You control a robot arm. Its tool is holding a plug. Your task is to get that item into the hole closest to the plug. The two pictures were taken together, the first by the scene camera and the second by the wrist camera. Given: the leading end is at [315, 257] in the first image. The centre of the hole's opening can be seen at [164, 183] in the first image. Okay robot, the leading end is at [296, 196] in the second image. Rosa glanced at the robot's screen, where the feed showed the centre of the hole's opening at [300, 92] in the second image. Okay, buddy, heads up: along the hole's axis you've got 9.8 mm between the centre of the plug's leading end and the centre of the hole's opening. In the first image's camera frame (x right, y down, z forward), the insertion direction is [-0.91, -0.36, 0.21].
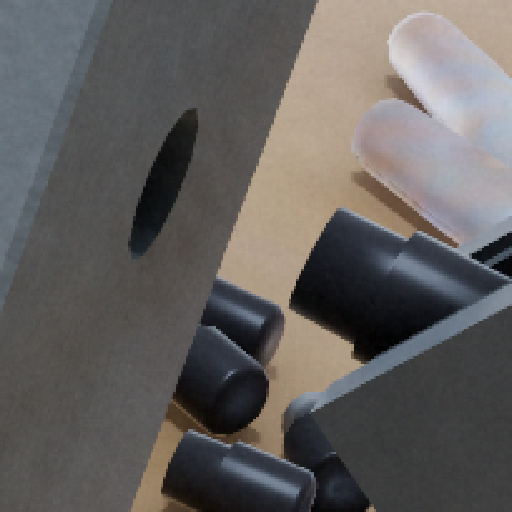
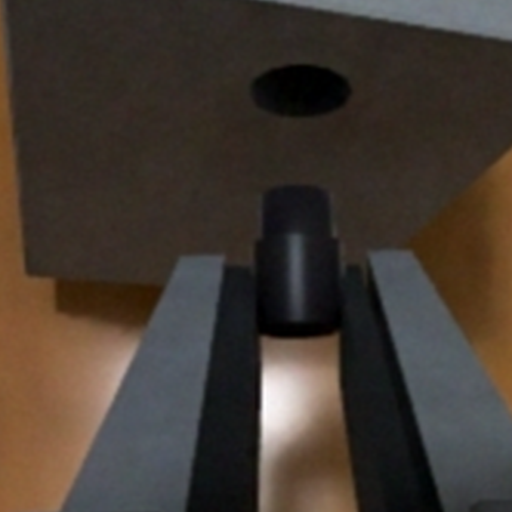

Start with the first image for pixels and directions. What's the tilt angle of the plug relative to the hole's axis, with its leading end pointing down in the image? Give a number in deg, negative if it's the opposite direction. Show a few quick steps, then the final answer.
Leading end at [315, 257]
10 mm back along its center line: [471, 339]
If it were straight, that would be at [477, 323]
The difference has a component of 16.9 px down in the image
At about 17.75 px/mm, that's 16.9 / 17.75 = 1.0 mm
Its rear end leans asin(1.0 / 10) = 6° that way, so its leading end points up in the image
Answer: -6
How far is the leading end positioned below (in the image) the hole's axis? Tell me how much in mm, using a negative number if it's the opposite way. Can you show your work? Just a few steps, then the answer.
Leading end at [315, 257], hole at [164, 183]
Gap along the axis ≈ 9.8 mm
Pushed straight in, it lands at [158, 193]
Its miss has a component of 11.4 px down in the image
Scale that way ≈ 17.33 px/mm
Offset = 11.4 / 17.33 = 0.7 mm
Answer: 0.7
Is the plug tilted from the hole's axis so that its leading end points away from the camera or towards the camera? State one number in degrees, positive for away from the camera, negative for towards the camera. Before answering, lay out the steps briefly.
If it were straight, the plug would be seen about 81° from end-on
It's seen about 84° from end-on
Its rear end leans 84 - 81 = 3° away from the camera, so its leading end points towards the camera
Answer: -3
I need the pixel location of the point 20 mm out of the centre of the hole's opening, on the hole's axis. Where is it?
[485, 313]
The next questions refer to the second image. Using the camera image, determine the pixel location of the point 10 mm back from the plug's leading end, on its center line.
[298, 306]
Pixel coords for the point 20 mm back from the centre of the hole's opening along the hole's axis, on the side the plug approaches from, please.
[303, 303]
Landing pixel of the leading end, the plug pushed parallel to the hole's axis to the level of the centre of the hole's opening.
[294, 95]
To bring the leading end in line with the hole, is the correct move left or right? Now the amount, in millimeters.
Right, 0.5 mm
